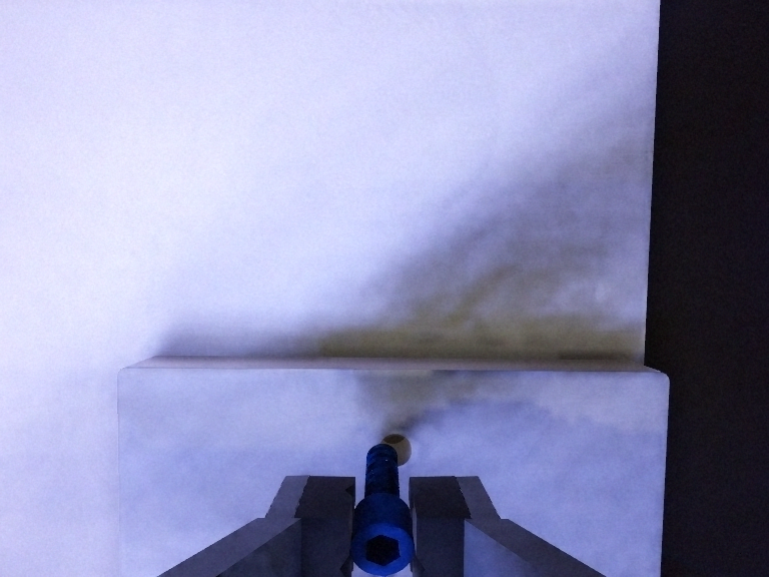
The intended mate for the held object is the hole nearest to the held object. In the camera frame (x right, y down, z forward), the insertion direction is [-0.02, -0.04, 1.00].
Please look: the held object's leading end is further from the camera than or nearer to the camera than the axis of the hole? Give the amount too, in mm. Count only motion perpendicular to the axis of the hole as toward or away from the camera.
1 mm nearer
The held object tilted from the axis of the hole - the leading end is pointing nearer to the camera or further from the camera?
nearer
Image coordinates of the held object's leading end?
(382, 455)
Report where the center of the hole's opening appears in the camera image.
(395, 450)
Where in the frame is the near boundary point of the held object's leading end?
(381, 442)
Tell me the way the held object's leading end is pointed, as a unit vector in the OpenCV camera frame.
[-0.01, -0.22, 0.98]
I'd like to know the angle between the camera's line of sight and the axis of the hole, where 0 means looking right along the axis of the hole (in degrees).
26
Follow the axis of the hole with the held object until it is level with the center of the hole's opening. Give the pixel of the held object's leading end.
(381, 449)
